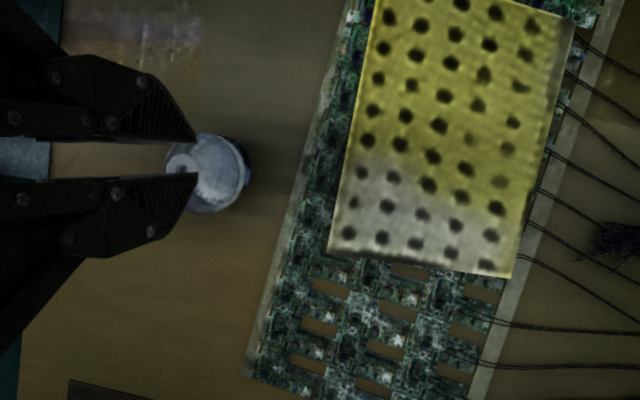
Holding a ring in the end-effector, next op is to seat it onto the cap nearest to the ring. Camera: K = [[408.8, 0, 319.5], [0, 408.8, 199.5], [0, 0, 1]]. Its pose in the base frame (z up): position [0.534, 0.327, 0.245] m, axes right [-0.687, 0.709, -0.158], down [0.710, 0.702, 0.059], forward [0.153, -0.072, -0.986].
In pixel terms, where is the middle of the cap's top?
[200, 173]
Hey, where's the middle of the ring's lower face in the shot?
[185, 171]
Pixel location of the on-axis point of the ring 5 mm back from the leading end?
[181, 170]
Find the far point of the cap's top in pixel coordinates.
[161, 173]
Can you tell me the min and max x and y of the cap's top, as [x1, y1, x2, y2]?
[162, 132, 239, 214]
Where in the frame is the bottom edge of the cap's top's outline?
[200, 214]
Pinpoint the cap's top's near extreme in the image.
[239, 174]
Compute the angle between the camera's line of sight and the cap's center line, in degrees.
25°
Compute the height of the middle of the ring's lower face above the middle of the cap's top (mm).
31.5 mm
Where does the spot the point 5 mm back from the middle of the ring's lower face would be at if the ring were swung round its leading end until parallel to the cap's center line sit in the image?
[180, 171]
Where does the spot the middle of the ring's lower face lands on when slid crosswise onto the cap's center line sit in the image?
[171, 173]
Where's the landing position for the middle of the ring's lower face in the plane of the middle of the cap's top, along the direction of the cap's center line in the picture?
[212, 171]
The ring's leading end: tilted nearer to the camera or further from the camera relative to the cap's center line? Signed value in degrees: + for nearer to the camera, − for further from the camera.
-6
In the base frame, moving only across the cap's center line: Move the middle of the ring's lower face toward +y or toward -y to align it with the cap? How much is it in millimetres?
-y, 4.7 mm
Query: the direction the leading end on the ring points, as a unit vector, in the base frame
[0.14, -0.02, -0.99]
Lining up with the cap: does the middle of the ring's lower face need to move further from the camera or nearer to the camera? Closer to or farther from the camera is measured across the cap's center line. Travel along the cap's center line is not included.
Further
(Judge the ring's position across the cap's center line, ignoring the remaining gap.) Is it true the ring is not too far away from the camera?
Yes
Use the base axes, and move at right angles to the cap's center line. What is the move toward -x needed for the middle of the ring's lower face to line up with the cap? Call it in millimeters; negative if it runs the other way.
-6.0
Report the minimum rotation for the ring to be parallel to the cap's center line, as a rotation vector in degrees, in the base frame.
[1, 8, 0]
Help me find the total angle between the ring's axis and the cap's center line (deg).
8°
